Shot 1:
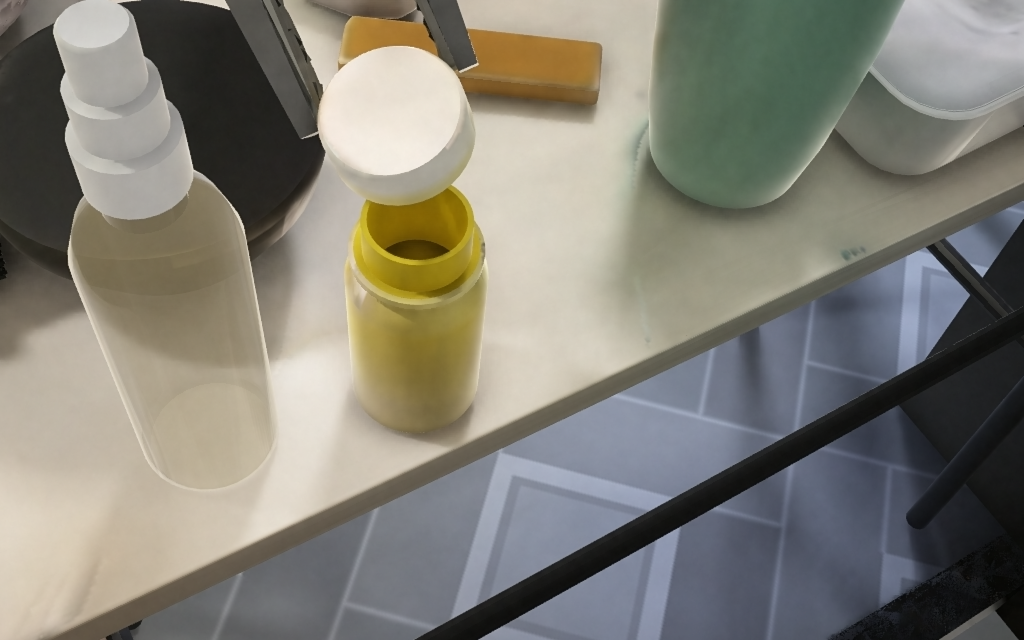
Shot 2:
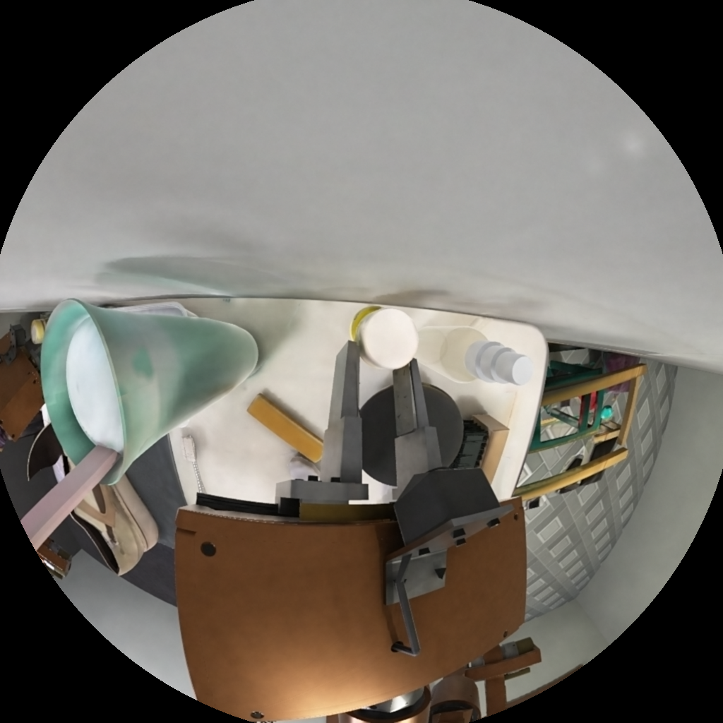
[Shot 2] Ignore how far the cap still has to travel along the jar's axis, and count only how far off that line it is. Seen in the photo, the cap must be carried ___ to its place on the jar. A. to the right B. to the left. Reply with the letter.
B
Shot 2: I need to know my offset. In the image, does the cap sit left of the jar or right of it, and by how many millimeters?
Right of it, 0.7 mm
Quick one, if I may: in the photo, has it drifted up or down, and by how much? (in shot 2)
Down, 4.9 mm
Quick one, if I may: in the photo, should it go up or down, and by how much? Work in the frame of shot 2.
Up, 4.9 mm
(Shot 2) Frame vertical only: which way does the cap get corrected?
Toward the top
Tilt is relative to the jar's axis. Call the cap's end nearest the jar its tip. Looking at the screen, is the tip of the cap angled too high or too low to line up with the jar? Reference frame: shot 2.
Too low
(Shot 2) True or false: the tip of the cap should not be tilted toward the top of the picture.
False
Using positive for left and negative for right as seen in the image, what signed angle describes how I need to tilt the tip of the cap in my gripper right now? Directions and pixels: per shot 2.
-18°
